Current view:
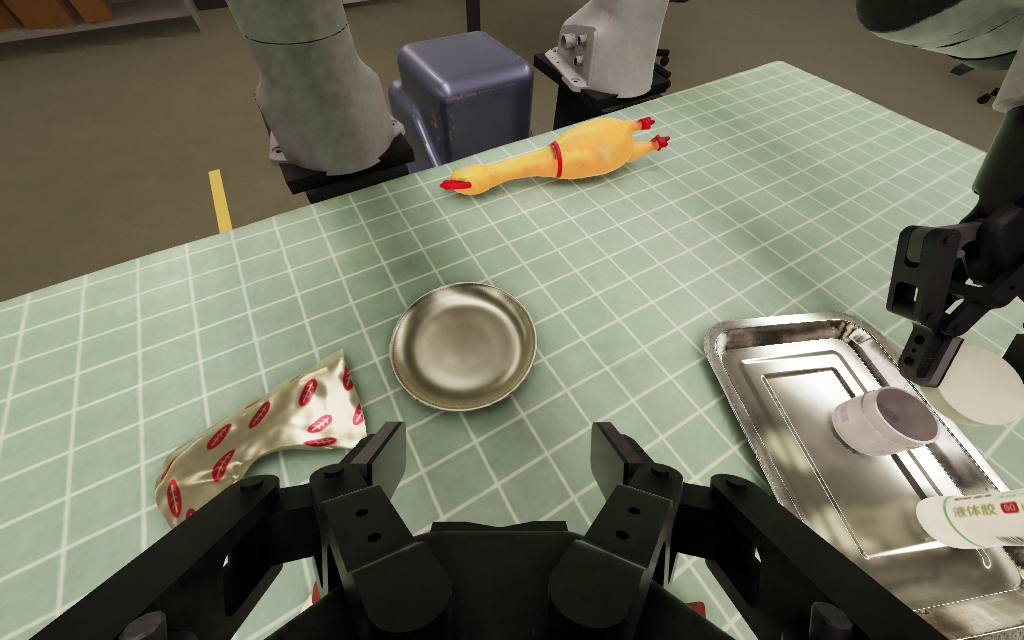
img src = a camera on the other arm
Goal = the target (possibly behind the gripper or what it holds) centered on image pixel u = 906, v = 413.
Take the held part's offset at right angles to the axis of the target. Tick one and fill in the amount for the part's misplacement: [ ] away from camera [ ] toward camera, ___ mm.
Away from camera, 5.6 mm

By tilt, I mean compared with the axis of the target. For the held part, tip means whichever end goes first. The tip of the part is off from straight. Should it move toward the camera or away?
toward

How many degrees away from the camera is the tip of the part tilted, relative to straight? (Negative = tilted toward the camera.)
11°

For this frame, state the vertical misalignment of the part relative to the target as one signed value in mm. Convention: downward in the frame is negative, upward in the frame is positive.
+5.5 mm

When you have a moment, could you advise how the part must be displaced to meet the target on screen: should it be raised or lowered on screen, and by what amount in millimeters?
Lowered, 5.5 mm

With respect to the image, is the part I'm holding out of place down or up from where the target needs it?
up

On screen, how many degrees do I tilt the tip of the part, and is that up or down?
14°, down
